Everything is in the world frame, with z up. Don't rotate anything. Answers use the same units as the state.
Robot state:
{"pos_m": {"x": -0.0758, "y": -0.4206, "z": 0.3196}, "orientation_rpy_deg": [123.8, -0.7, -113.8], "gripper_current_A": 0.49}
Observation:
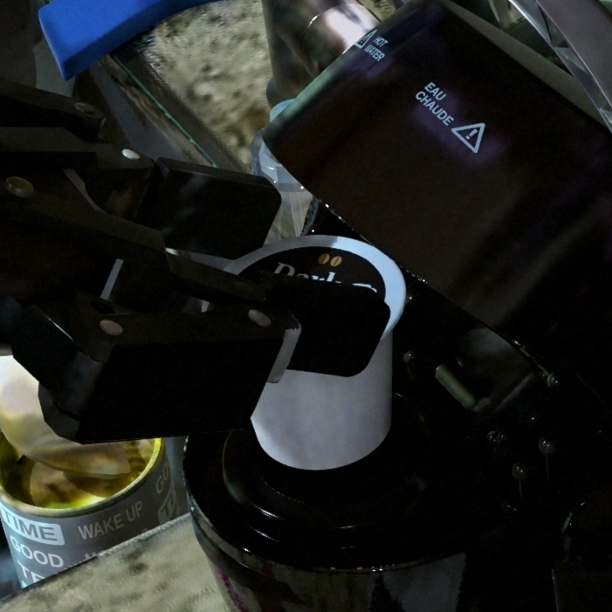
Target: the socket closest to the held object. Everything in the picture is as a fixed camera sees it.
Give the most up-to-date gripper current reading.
0.49 A

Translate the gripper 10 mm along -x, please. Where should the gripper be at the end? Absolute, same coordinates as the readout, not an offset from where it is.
{"x": -0.0858, "y": -0.4206, "z": 0.3196}
